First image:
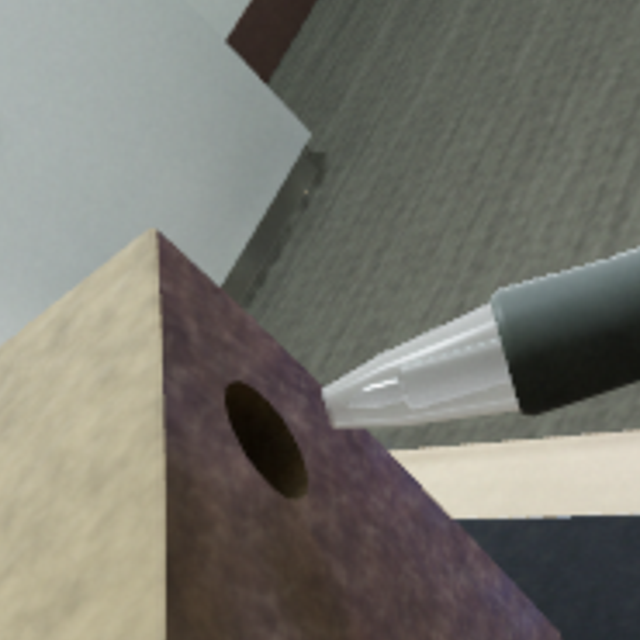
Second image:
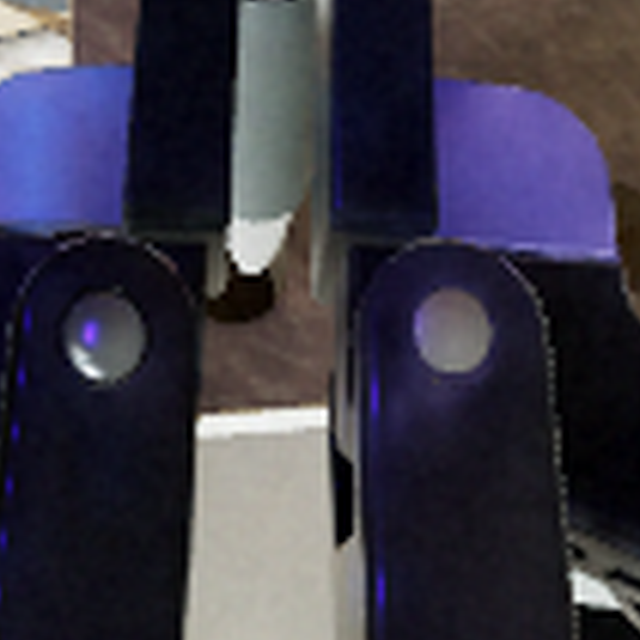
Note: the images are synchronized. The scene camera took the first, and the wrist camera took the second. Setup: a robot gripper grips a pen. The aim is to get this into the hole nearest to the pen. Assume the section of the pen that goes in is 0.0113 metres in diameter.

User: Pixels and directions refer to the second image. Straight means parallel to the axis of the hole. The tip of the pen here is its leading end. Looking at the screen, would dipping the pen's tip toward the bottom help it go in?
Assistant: No

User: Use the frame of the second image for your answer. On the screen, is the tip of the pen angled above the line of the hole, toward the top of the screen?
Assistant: No

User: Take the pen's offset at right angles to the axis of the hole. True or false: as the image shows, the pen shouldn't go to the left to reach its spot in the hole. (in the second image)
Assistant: False

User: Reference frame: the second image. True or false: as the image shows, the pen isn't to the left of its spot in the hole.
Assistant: True
